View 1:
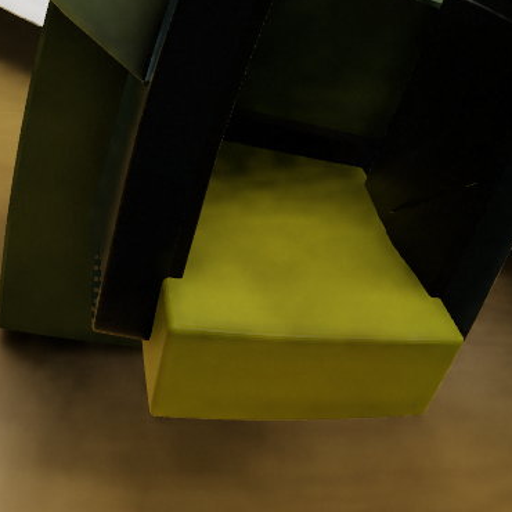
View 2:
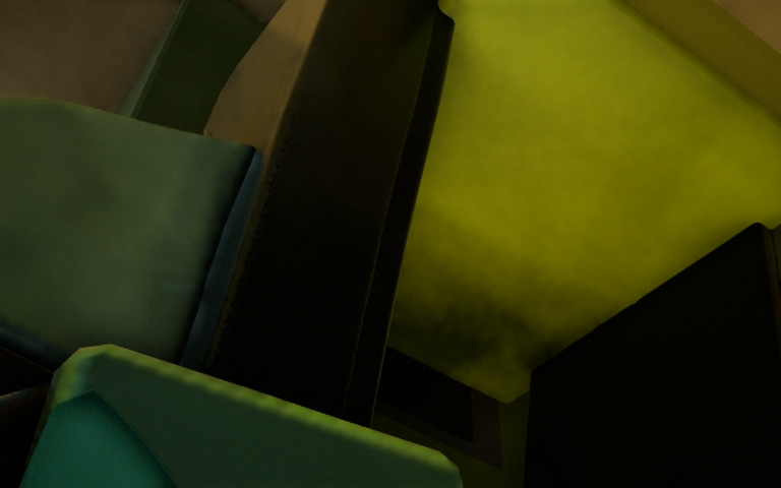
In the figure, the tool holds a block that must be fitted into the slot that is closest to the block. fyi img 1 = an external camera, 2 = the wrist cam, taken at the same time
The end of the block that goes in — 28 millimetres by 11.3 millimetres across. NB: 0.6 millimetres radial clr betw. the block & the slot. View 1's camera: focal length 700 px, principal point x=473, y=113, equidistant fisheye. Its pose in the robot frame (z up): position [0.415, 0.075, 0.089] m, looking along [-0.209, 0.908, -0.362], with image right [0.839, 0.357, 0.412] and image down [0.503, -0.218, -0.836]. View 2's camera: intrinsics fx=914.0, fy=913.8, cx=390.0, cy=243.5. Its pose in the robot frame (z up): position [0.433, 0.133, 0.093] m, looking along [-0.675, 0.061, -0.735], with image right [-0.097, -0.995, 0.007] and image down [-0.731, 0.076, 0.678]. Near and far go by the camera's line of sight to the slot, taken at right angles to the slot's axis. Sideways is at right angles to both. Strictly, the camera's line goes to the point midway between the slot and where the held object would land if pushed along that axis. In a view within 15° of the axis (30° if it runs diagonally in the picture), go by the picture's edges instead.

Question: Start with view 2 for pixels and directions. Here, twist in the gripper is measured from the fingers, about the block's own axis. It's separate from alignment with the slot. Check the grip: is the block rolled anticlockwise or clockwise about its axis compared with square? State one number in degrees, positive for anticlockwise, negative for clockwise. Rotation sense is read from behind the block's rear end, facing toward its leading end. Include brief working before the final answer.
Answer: Across its leading end, its midline runs from x=227, y=209 to x=503, y=357
Square in the fingers, that would run from x=229, y=203 to x=503, y=362
So it's rolled about 3° anticlockwise
Answer: 3

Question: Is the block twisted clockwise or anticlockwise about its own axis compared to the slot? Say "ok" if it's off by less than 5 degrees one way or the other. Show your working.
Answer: Across its leading end, its midline runs from x=227, y=209 to x=503, y=357
Matched to the slot, that would run from x=228, y=206 to x=503, y=359
So it's rolled about 1° anticlockwise
Answer: ok

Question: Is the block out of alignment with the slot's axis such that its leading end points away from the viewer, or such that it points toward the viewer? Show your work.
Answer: If it were straight, the block would be seen about 54° from end-on
It's seen about 51° from end-on
Its rear end leans 54 - 51 = 3° toward the viewer, so its leading end points away from the viewer
Answer: away

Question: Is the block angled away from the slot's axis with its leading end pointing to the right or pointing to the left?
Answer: left

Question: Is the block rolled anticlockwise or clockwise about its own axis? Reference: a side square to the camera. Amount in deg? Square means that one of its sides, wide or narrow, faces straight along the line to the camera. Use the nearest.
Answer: 30 degrees anticlockwise
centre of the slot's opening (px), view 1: x=244, y=161
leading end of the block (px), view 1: x=250, y=184
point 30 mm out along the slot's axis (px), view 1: x=294, y=336
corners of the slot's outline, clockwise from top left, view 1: x=150, y=97, x=360, y=144, x=326, y=215, x=126, y=179
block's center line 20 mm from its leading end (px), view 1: x=284, y=290
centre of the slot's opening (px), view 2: x=337, y=320
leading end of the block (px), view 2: x=375, y=288
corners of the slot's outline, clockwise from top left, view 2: x=200, y=194, x=469, y=338, x=473, y=445, x=166, y=296
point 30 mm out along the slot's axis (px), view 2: x=579, y=73
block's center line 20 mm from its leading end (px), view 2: x=542, y=137
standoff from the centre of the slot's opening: 5.4 mm
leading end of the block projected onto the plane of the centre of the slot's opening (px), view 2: x=339, y=324
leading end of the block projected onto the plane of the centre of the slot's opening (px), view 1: x=244, y=159
